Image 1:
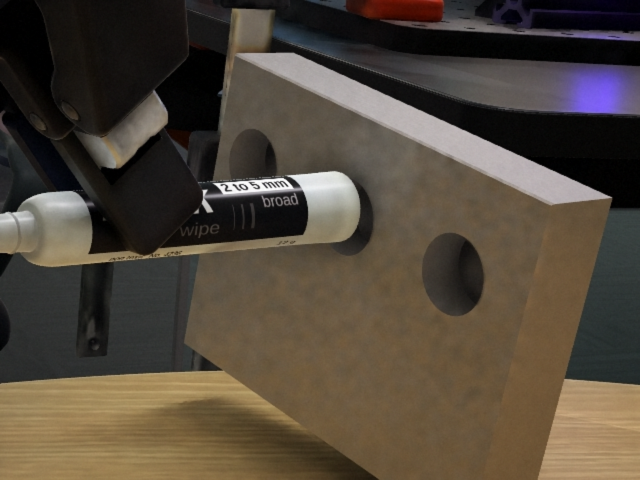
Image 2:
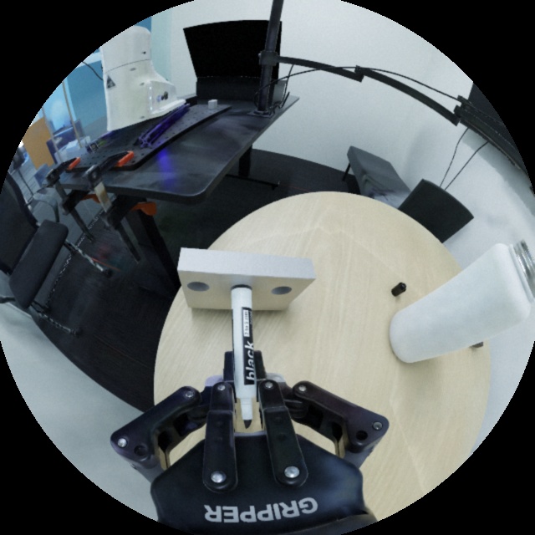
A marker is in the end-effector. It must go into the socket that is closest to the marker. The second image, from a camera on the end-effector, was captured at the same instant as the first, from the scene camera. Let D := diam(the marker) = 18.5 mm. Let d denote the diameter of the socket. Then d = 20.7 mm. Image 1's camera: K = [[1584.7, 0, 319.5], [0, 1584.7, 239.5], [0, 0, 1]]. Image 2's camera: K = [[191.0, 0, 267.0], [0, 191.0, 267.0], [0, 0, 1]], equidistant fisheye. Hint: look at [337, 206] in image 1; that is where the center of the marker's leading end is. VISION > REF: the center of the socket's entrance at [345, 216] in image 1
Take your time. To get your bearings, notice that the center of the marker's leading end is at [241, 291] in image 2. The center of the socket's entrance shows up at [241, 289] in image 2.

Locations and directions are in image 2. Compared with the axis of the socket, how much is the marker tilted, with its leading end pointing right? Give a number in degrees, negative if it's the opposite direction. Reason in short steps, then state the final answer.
Leading end at [241, 291]
50 mm back along its center line: [243, 346]
If it were straight, that would be at [243, 346]
The difference has a component of 0.7 px left
At about 1.22 px/mm, that's 0.7 / 1.22 = 0.6 mm
Its rear end leans asin(0.6 / 50) = 1° that way, so its leading end points right
=> 1

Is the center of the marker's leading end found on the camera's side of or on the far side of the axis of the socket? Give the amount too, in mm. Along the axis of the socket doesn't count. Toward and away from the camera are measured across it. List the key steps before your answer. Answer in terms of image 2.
Image 2: leading end at [241, 291], socket at [241, 289]
Image 1: leading end at [337, 206], socket at [345, 216]
Let g be the gap along the axis, d the offset away from image 2's camera, and s the offset to the right in image 2
s ≈ 0.2 mm
In image 2 it looks 2.1 mm out along the axis: 0.91 g + 0.41 d = 2.1
In image 1 it looks -2.8 mm across the axis (down is positive): 0.96 d + 0.27 s = -2.8
Solving: g = 3.6 mm, d = -3.0 mm
=> 3.0 mm to the camera's side

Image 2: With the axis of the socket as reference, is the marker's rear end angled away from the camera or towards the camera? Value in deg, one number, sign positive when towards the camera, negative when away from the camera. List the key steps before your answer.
If it were straight, the marker would be seen about 67° from end-on
It's seen about 66° from end-on
Its rear end leans 67 - 66 = 1° towards the camera, so its leading end points away from the camera
=> 1

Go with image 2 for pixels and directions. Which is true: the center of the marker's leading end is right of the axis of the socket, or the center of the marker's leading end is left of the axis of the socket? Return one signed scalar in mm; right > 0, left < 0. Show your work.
Leading end at [241, 291], socket at [241, 289]
Gap along the axis ≈ 3.6 mm
Pushed straight in, it lands at [241, 287]
Its miss has a component of 0.2 px right
Scale that way ≈ 1.08 px/mm
Offset = 0.2 / 1.08 = 0.2 mm
=> 0.2
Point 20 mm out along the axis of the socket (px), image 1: [288, 222]
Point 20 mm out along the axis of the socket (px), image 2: [241, 309]
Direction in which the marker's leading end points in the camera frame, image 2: [-0.07, -0.86, 0.51]
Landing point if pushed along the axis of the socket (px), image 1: [347, 205]

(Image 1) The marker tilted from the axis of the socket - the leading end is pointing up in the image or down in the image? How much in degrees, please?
1° down
